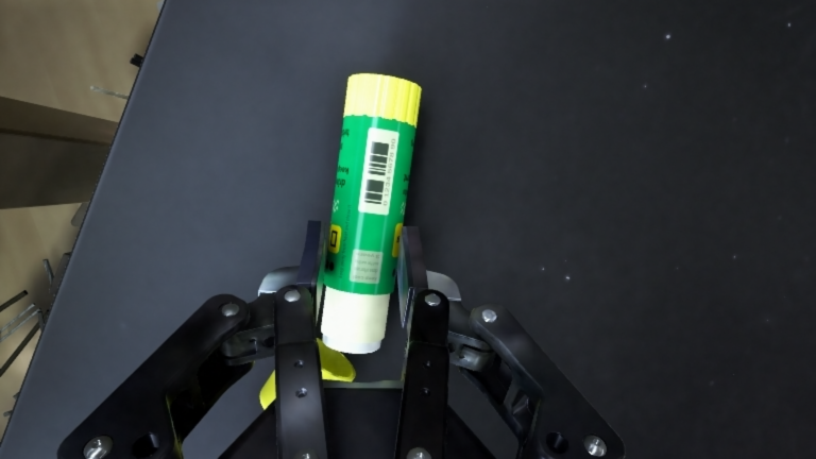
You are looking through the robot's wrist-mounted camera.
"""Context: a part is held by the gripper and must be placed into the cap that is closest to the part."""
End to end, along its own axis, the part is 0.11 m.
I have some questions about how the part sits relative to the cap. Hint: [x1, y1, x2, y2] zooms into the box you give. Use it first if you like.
[220, 50, 600, 430]
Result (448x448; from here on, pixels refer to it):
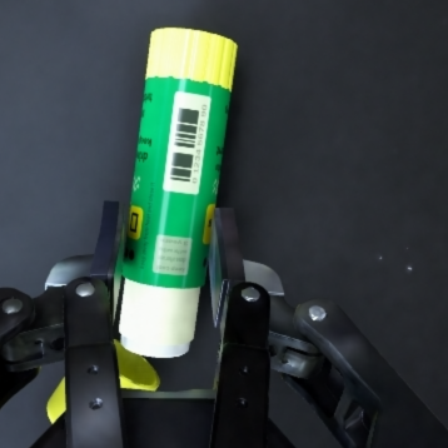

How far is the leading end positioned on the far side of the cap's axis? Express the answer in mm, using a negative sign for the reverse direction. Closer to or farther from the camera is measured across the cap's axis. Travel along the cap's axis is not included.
-3.7

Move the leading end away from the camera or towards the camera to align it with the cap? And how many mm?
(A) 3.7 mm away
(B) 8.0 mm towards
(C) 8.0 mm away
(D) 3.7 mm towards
A

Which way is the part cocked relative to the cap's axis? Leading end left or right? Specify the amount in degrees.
right, 26.6°

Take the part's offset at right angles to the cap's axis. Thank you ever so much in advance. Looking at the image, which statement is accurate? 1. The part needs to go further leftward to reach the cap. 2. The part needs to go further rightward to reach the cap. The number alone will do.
1

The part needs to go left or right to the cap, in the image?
Left

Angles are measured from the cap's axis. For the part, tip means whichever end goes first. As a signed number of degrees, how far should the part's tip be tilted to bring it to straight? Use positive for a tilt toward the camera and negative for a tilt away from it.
+3.4°

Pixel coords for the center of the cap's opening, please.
x=125, y=360

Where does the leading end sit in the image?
x=154, y=346

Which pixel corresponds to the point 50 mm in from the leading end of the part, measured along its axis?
x=172, y=209

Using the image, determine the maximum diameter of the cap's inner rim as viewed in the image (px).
74 px

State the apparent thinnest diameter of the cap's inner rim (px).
26 px

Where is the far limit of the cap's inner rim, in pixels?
x=133, y=350

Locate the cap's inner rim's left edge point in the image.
x=94, y=339

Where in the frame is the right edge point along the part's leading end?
x=188, y=351

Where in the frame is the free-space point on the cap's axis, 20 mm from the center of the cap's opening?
x=155, y=316

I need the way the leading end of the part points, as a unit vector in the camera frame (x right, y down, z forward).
[-0.14, 0.99, 0.07]

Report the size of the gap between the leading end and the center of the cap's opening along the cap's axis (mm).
11.9 mm

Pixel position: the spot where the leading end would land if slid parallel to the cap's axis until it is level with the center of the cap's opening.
x=136, y=372
